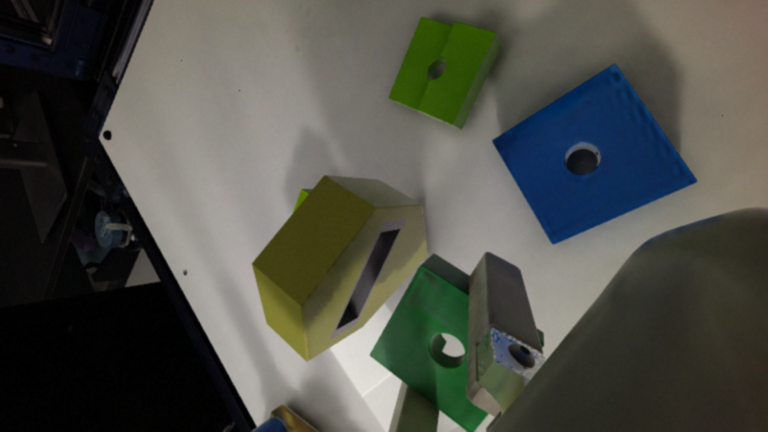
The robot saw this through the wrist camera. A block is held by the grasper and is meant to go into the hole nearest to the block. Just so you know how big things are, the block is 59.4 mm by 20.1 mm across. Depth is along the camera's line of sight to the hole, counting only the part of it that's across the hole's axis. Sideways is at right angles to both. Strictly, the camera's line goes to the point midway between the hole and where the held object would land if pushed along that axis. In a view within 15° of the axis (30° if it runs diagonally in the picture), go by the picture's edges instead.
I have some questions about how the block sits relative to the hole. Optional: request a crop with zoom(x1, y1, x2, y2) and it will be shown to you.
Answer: zoom(290, 180, 520, 410)
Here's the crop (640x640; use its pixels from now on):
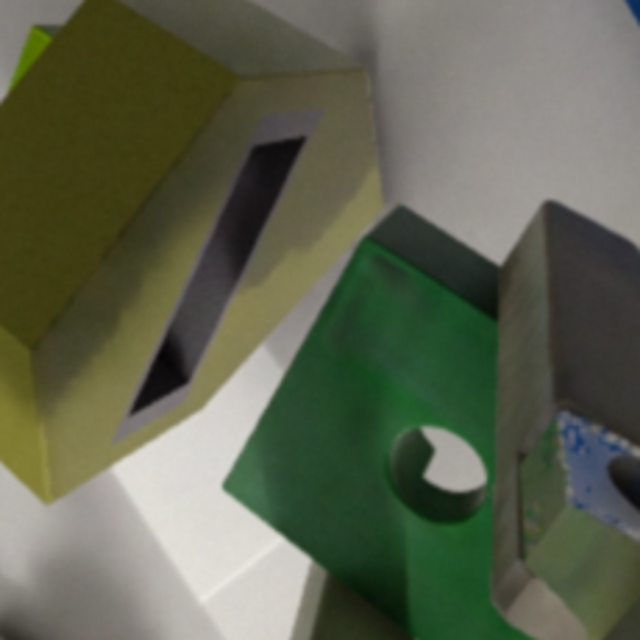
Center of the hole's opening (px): (217, 276)
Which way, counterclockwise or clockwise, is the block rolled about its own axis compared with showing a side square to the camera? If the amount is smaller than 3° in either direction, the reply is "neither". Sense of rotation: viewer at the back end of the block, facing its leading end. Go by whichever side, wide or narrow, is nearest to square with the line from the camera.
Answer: Counterclockwise
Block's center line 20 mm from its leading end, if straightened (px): (399, 412)
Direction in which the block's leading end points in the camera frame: [-0.81, -0.51, 0.28]
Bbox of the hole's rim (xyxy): [127, 135, 307, 418]
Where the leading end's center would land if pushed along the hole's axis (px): (216, 278)
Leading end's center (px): (308, 345)
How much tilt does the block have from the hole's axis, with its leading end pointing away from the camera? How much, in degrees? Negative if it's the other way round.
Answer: -7
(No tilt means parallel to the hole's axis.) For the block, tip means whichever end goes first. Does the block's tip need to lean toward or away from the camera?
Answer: It needs to lean away from the camera.
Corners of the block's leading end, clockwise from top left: (364, 233), (398, 201), (264, 436), (219, 488)
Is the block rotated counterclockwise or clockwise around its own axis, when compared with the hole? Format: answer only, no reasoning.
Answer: Counterclockwise
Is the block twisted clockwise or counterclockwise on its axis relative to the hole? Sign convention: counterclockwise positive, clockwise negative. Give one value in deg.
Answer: 3
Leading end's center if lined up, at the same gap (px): (310, 343)
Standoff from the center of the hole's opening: 22 mm
